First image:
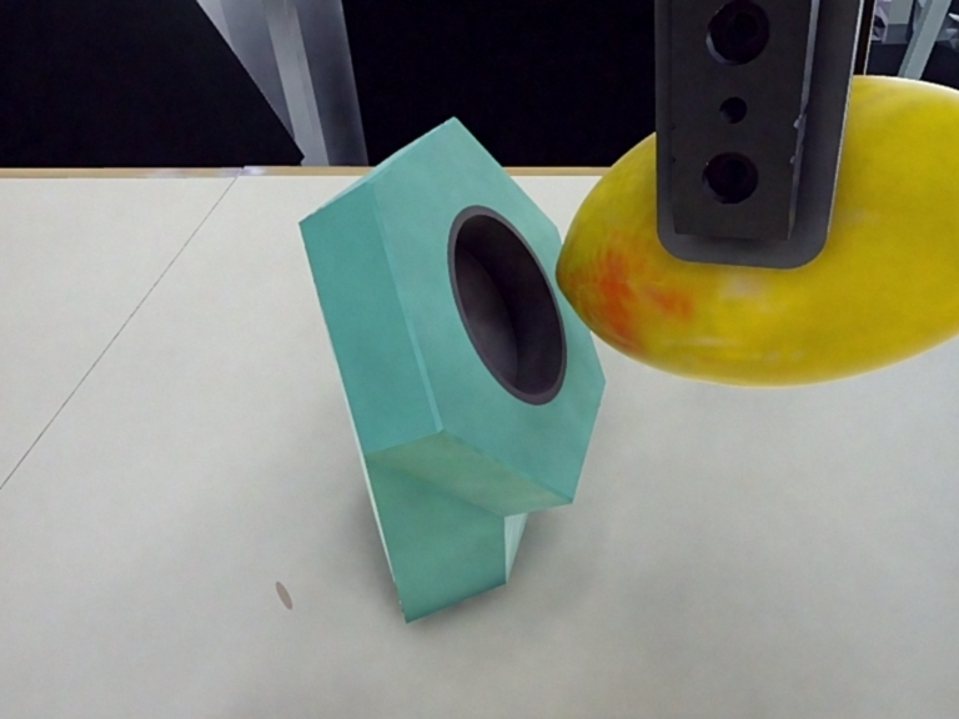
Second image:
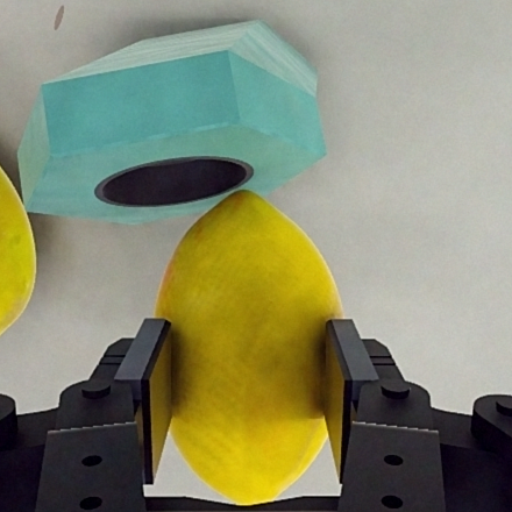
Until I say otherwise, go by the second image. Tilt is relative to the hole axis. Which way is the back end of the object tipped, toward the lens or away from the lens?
Away from the lens

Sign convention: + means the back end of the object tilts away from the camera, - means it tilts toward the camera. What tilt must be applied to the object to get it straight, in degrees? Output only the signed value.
-10

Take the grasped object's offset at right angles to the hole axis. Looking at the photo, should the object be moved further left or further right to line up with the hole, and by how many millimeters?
Further left, 16 mm

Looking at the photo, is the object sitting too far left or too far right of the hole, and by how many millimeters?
Too far right, 16 mm

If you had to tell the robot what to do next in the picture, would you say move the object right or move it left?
I'd say move it left.

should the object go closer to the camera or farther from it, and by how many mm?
closer to the camera, 3 mm

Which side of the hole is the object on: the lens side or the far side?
the far side

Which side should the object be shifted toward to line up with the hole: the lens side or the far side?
the lens side

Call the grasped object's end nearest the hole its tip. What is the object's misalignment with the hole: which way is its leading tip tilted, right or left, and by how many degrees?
Right, 8 degrees

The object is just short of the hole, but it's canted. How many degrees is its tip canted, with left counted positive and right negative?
-8°

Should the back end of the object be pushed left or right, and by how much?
Right, 8°
